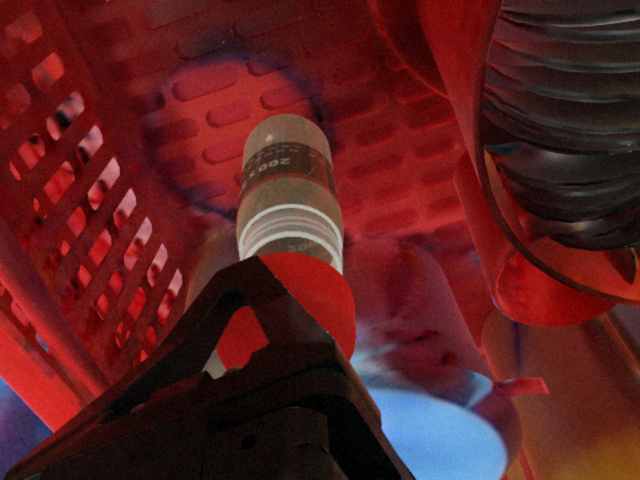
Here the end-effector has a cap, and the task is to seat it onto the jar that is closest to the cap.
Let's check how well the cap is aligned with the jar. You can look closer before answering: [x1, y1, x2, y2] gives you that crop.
[160, 170, 410, 420]
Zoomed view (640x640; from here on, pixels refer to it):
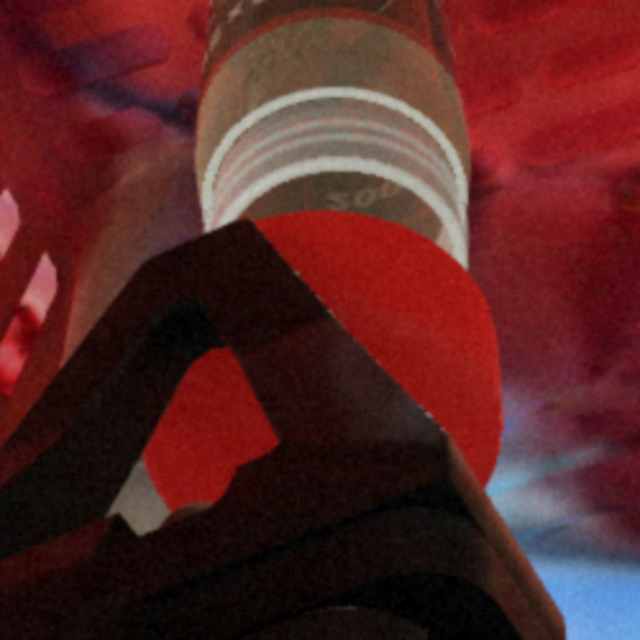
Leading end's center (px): (322, 354)
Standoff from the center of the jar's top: 17.4 mm
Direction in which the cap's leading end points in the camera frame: [-0.04, -0.55, 0.84]
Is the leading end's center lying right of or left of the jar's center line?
Left
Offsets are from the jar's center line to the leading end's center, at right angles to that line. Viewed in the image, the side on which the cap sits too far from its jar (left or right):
Left
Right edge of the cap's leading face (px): (497, 349)
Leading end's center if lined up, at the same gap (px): (341, 355)
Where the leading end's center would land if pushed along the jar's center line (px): (320, 269)
